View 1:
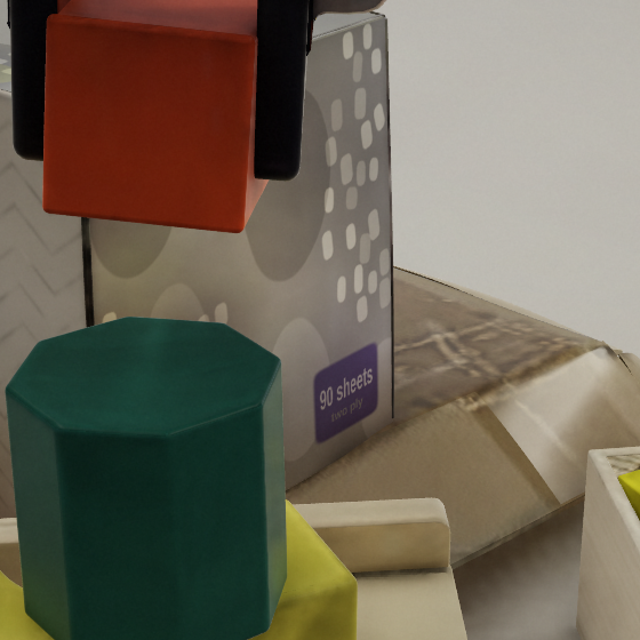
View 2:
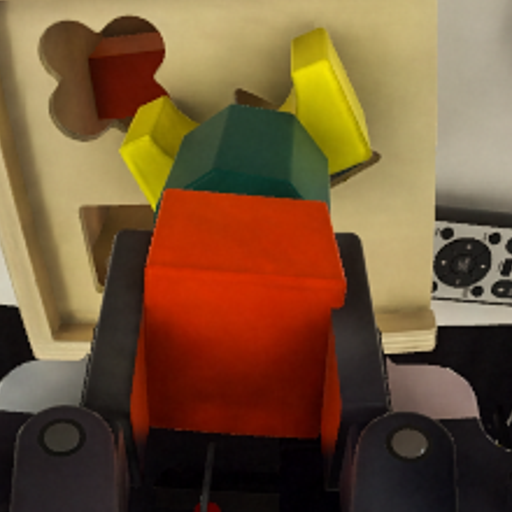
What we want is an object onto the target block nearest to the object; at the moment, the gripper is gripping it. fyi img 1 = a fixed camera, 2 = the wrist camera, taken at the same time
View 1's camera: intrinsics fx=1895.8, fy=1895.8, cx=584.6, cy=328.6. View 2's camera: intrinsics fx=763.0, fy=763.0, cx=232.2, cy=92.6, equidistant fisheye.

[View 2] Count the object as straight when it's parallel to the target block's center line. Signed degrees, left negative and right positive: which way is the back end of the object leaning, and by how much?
+3°
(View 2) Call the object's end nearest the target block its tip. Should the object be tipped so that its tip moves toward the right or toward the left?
Its tip should move toward the right.
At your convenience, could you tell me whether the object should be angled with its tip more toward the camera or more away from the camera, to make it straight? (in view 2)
Toward
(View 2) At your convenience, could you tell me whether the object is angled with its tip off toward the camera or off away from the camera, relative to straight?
Away
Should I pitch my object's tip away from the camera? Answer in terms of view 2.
No.
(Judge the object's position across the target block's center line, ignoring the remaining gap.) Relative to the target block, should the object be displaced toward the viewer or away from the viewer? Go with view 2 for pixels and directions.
Away from the viewer
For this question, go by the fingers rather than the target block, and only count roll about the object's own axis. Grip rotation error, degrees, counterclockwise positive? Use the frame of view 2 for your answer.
-4°
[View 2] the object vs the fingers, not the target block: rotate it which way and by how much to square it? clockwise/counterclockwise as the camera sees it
counterclockwise, 4°
